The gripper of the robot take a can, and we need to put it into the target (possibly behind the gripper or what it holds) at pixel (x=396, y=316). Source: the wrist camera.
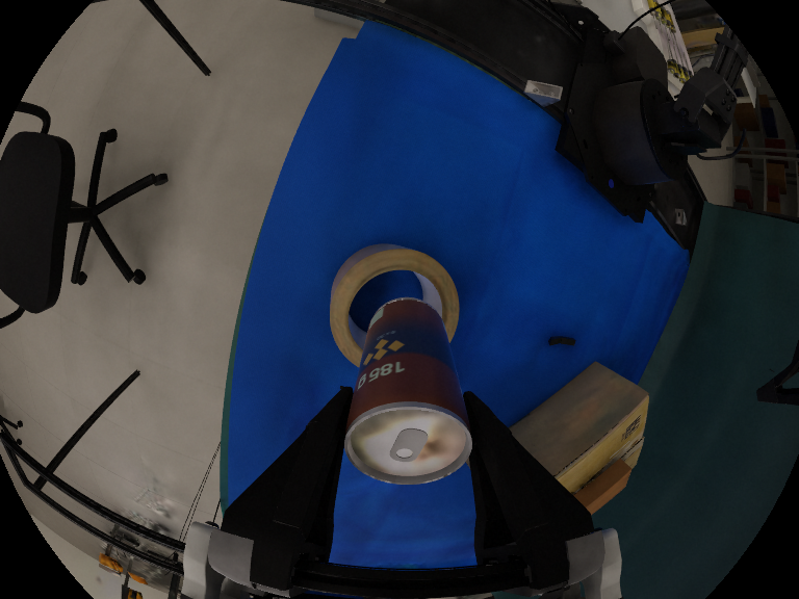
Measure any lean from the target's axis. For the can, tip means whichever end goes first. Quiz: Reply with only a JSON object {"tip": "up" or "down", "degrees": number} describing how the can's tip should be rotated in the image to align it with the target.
{"tip": "down", "degrees": 7}

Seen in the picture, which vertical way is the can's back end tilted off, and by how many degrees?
Down, 7°

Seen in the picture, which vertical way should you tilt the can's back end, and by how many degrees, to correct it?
Up, 7°

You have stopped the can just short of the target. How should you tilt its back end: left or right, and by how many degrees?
Right, 13°
